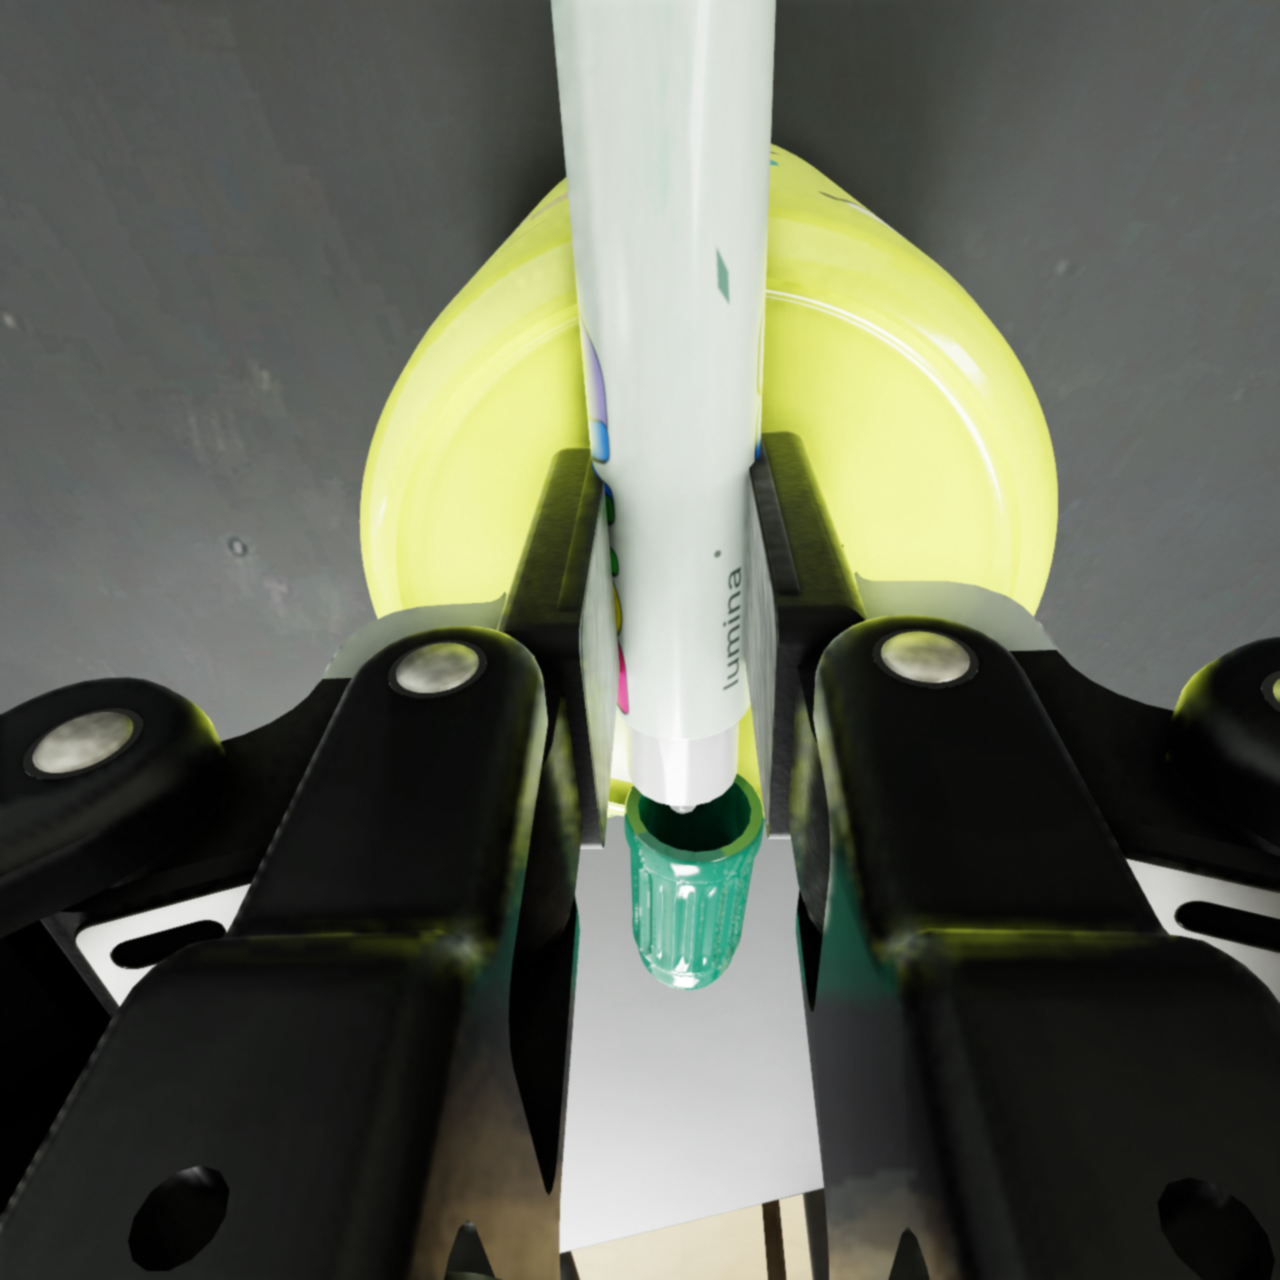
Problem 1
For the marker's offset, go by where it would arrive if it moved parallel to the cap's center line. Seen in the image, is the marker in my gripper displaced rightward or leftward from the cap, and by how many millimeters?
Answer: Leftward, 1.4 mm
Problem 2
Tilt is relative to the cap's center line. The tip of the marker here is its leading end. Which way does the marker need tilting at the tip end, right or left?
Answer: Left
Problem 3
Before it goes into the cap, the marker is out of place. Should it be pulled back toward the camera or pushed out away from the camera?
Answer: Pushed out
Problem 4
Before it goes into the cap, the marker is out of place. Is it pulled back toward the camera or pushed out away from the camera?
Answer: Pulled back
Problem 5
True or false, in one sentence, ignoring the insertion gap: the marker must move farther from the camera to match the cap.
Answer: True, it must move farther from the camera.
